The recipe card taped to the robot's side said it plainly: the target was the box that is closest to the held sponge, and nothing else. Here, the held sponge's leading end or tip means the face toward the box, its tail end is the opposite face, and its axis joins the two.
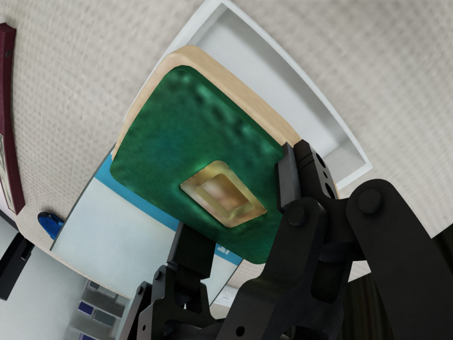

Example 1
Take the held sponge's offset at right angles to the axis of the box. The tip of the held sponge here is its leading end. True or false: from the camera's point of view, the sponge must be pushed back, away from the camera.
False
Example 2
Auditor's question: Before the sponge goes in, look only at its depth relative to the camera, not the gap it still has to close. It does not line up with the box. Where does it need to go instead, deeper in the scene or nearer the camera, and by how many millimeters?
Nearer the camera, 6.2 mm
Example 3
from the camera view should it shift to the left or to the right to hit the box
to the right
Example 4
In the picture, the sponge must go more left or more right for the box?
More right
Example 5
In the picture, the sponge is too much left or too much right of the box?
Too much left
